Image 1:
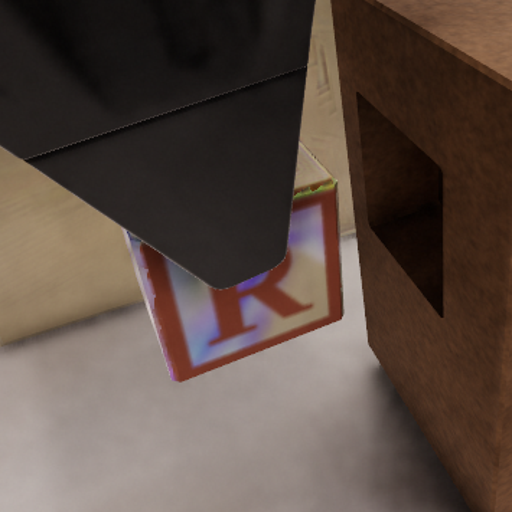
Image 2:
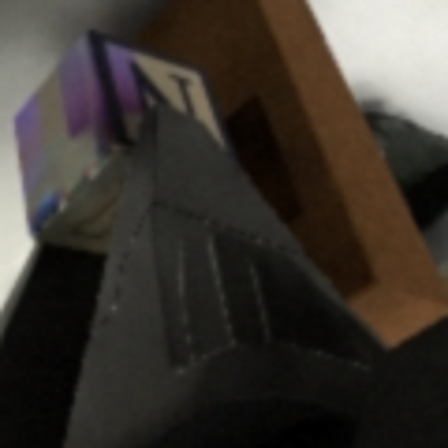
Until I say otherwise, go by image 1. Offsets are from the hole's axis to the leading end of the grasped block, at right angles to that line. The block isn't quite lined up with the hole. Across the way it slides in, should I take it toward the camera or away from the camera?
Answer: toward
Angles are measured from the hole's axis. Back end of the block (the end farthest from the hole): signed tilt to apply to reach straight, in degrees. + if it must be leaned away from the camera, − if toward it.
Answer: 5°
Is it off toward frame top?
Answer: Yes
